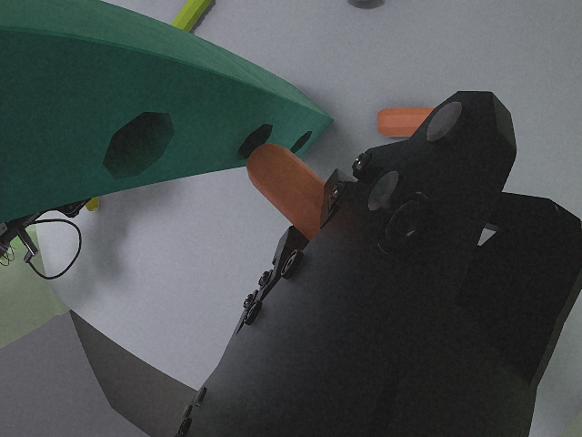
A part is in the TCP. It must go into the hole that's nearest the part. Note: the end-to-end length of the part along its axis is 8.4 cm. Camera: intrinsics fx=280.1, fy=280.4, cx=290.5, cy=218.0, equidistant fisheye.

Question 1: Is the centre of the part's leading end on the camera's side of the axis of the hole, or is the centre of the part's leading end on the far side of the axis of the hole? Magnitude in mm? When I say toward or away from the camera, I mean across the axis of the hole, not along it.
camera's side, 4 mm

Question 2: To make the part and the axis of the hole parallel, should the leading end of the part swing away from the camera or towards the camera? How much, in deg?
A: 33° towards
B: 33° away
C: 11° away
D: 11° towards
D

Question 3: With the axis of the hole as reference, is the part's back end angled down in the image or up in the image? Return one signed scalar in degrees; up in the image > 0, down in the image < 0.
1

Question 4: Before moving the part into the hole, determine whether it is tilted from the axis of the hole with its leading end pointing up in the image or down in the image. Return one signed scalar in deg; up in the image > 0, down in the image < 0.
-1

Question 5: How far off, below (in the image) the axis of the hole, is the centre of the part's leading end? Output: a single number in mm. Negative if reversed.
3

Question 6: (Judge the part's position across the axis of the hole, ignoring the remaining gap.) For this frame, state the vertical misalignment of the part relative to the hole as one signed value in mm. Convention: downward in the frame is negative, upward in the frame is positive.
-3 mm

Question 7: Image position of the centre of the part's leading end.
[259, 156]

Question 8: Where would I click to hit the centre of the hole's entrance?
[255, 142]

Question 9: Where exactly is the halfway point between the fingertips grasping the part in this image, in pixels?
[326, 214]

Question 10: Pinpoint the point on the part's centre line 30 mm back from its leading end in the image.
[311, 205]

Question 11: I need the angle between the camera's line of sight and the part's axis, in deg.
61°

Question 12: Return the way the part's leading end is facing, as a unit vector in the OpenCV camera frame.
[-0.69, -0.67, 0.26]

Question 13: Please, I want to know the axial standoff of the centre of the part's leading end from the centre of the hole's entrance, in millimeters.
7 mm

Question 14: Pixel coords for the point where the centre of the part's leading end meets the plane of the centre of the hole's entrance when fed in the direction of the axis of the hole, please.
[247, 145]

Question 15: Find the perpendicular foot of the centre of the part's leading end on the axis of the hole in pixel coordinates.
[266, 152]

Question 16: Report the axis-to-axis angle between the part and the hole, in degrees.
11°
